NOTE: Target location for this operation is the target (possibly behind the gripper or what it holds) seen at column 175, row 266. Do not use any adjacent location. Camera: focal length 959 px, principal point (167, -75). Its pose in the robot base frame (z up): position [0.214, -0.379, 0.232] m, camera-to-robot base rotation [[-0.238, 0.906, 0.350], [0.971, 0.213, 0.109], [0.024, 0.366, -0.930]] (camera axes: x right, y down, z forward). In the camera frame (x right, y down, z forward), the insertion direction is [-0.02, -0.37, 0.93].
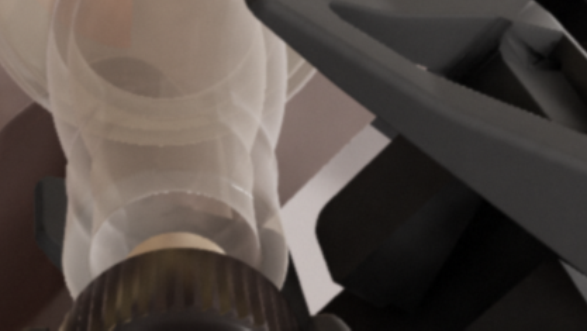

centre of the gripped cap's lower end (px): (177, 283)
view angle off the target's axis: 41.0°
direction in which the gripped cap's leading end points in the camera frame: [-0.01, -0.20, 0.98]
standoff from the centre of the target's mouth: 5.1 mm
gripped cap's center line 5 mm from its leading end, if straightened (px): (178, 313)
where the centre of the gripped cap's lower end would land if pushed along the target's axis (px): (175, 256)
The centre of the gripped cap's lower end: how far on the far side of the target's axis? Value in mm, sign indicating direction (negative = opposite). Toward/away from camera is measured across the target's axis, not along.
-1.6
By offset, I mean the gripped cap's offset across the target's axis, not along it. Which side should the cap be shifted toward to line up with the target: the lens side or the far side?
the far side
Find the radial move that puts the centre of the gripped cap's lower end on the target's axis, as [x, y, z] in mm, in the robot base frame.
[1.6, 0.4, 0.0]
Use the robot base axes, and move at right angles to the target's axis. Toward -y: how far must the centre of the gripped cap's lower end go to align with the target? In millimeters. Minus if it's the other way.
-0.4
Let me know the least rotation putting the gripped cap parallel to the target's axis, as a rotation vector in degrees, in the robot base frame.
[-3, 10, 0]
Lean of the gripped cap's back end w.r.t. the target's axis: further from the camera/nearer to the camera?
nearer
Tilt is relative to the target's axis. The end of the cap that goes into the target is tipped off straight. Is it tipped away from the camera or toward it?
away
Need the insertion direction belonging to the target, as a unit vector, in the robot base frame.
[0.00, 0.00, -1.00]
